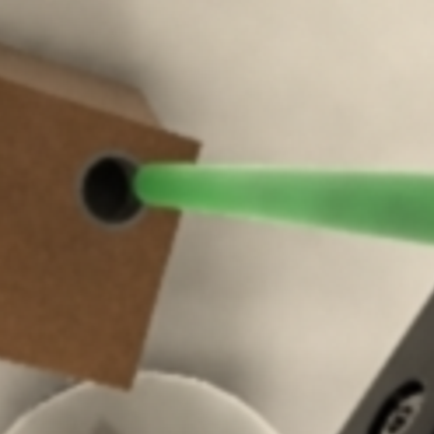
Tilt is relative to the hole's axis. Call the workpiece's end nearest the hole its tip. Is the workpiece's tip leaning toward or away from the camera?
It's leaning away from the camera.
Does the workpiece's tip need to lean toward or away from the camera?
It needs to lean toward the camera.
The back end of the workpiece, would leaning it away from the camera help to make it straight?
Yes
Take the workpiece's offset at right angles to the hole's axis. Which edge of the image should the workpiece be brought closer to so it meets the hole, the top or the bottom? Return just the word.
bottom
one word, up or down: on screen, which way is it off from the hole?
up
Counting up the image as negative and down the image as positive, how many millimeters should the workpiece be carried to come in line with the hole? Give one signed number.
+2 mm
